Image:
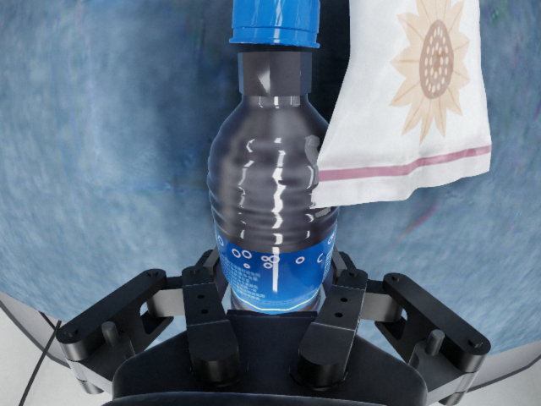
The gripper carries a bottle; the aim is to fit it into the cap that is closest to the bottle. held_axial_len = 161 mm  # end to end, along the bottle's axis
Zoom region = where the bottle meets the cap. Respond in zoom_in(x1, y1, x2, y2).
zoom_in(110, 10, 390, 290)
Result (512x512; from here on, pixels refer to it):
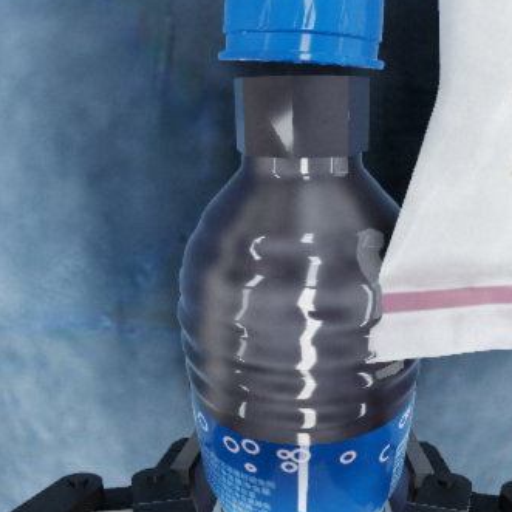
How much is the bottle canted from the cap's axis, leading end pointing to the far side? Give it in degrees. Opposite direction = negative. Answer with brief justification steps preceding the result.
Leading end at x=300, y=76
50 mm back along its center line: x=302, y=305
If it were straight, that would be at x=287, y=303
The difference has a component of 2.2 px to the near side
At about 2.04 px/mm, that's 2.2 / 2.04 = 1.1 mm
Its back end leans asin(1.1 / 50) = 1° that way, so its leading end points to the far side
=> 1
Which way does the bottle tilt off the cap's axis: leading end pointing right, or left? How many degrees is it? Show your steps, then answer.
Leading end at x=300, y=76
50 mm back along its center line: x=302, y=305
If it were straight, that would be at x=287, y=303
The difference has a component of 15.0 px right
At about 4.41 px/mm, that's 15.0 / 4.41 = 3.4 mm
Its back end leans asin(3.4 / 50) = 4° that way, so its leading end points left
=> Left, 4 degrees
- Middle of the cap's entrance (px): x=300, y=61
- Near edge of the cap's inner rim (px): x=300, y=60
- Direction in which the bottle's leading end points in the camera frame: [-0.01, -0.85, -0.53]
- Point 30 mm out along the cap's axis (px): x=292, y=201
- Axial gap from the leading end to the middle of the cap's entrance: 2.9 mm
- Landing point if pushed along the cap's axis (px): x=301, y=61
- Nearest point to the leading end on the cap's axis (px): x=300, y=75
